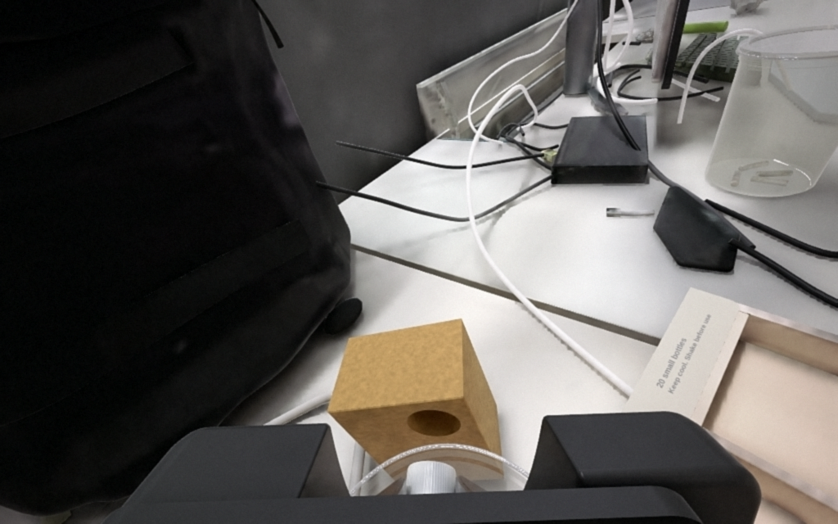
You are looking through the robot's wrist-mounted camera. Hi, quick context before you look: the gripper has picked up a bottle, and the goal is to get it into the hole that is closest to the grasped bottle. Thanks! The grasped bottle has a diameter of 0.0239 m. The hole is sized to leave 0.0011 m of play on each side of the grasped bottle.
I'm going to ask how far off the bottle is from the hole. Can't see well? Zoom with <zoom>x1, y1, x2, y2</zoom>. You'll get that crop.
<zoom>360, 370, 500, 510</zoom>
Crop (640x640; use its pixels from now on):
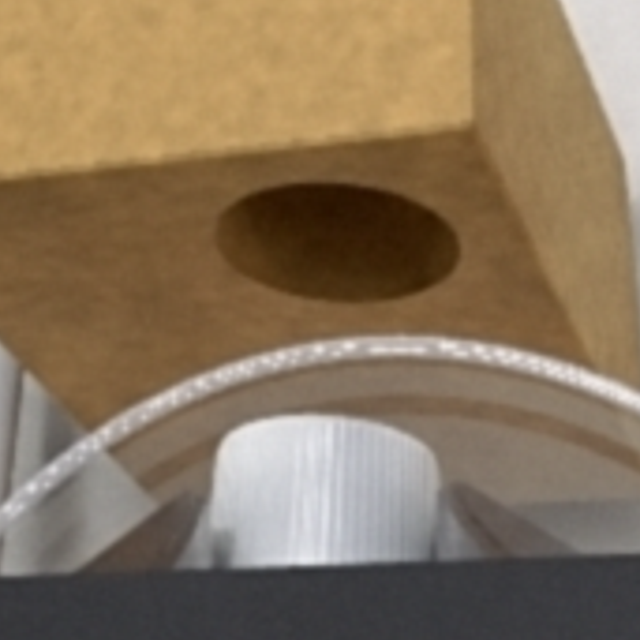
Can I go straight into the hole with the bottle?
Not yet. Move the bottle 2 mm away from the viewer. Then guide it straight in.
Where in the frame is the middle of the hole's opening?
(336, 245)
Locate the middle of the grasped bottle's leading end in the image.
(327, 455)
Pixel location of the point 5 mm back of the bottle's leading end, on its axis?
(325, 515)
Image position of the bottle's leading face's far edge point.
(325, 497)
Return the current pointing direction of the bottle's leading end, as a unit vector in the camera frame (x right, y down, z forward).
[0.07, -0.63, 0.77]
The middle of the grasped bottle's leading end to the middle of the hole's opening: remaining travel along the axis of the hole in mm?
21 mm
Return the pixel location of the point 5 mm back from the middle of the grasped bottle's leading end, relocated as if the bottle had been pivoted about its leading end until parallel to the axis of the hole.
(325, 515)
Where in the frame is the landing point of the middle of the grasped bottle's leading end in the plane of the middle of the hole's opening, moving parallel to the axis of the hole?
(337, 237)
